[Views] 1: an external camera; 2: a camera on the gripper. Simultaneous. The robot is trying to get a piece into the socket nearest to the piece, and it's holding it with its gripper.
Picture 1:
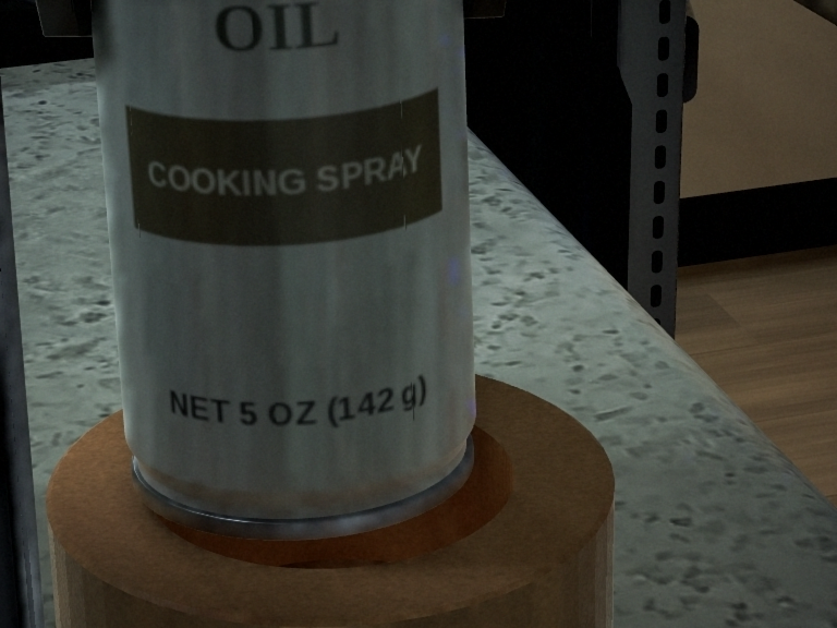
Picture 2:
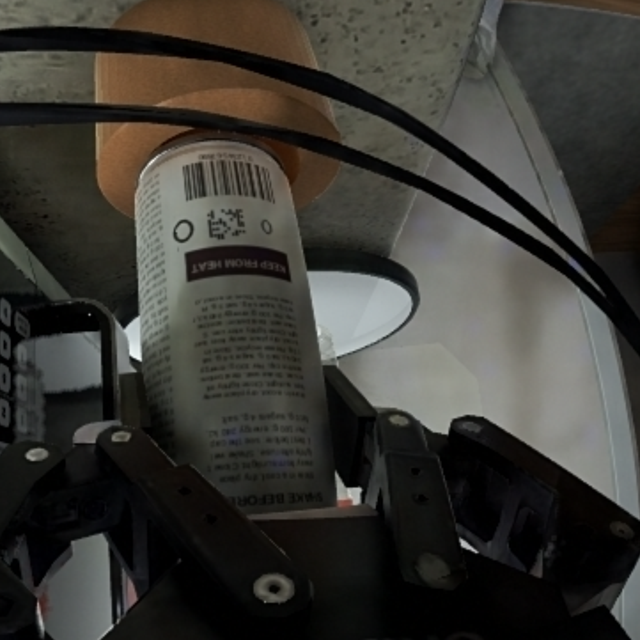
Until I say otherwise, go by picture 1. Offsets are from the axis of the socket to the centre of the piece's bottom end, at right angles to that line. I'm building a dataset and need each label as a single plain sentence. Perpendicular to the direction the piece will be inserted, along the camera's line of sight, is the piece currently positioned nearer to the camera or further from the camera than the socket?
It is positioned nearer to the camera.
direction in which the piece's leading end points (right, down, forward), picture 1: [0.04, 0.93, 0.36]
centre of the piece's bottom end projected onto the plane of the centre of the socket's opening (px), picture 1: [303, 481]
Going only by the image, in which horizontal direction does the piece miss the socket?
Leftward
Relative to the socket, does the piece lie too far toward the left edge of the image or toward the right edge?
It lies too far toward the left edge.
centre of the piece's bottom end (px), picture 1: [303, 467]
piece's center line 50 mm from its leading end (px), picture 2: [225, 309]
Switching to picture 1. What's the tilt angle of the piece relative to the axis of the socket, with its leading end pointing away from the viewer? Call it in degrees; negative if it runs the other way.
-4
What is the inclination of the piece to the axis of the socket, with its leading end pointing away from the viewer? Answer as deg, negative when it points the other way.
-4
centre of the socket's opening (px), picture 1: [330, 477]
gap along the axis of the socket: 2.4 mm
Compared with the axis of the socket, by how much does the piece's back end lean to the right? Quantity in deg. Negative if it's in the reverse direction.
-1
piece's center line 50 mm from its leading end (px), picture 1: [285, 157]
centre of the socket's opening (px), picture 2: [221, 173]
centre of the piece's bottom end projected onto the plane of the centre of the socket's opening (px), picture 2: [209, 175]
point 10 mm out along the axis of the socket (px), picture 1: [328, 419]
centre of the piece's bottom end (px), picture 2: [210, 181]
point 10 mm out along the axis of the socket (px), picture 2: [225, 197]
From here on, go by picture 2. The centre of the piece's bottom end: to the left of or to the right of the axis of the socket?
left
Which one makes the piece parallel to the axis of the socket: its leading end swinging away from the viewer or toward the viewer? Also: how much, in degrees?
toward, 4°
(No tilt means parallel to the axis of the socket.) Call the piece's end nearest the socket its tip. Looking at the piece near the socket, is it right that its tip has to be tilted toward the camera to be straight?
Yes
